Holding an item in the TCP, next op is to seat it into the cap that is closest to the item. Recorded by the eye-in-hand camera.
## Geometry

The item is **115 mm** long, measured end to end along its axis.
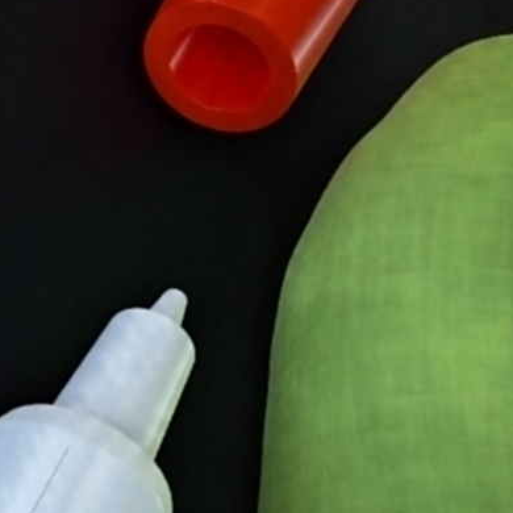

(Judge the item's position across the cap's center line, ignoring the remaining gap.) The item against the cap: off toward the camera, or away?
away

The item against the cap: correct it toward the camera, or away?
toward the camera

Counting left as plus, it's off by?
-6.9 mm

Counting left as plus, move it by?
6.9 mm

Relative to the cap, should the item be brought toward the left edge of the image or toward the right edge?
It should be brought toward the left edge.
